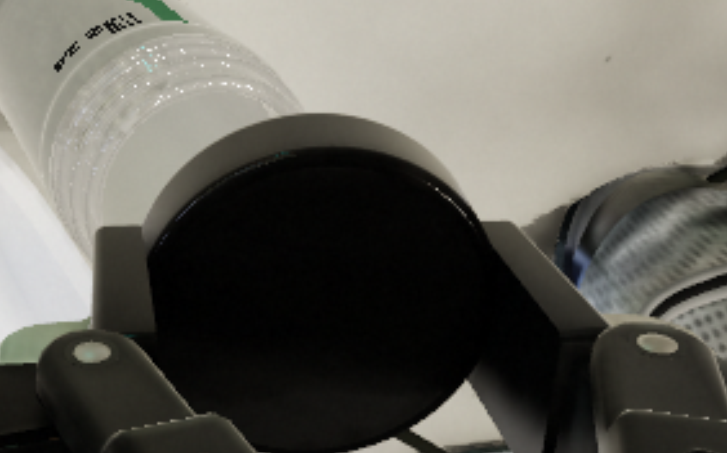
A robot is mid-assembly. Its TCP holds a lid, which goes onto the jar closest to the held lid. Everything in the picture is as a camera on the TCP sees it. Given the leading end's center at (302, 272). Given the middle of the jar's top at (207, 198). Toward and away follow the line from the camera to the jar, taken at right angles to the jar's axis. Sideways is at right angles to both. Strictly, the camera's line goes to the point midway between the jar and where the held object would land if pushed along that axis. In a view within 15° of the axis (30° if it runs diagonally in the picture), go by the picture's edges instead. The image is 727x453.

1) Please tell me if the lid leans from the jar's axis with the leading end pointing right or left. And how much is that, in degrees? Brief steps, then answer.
Leading end at (302, 272)
10 mm back along its center line: (312, 306)
If it were straight, that would be at (331, 304)
The difference has a component of 16.1 px left
At about 7.26 px/mm, that's 16.1 / 7.26 = 2.2 mm
Its rear end leans asin(2.2 / 10) = 13° that way, so its leading end points right
So: right, 13 degrees
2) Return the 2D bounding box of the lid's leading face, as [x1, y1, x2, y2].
[133, 112, 476, 409]
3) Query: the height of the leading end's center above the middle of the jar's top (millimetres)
31.7 mm
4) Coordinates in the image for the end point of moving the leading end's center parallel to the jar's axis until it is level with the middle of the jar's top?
(227, 190)
